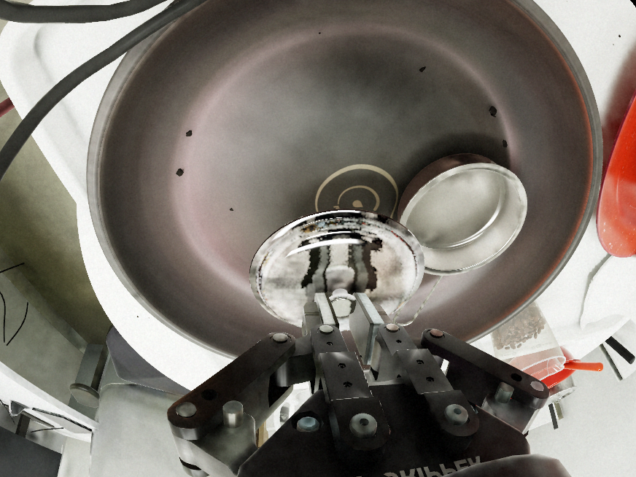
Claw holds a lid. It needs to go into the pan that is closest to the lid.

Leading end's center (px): x=338, y=281
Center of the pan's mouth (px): x=370, y=266
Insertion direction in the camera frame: [0.05, -0.77, 0.63]
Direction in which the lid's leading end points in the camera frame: [0.05, -0.75, 0.66]
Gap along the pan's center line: 6.0 mm
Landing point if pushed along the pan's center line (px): x=337, y=272
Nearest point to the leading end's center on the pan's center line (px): x=372, y=274
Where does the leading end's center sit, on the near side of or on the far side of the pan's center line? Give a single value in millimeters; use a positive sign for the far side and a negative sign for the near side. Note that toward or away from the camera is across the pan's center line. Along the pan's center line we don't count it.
0.3
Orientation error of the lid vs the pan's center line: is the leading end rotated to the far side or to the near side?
Far side
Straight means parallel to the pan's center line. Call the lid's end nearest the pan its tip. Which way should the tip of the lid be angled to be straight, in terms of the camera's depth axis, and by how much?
Toward the camera, 2.1°
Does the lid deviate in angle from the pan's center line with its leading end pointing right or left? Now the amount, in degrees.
0.3° left
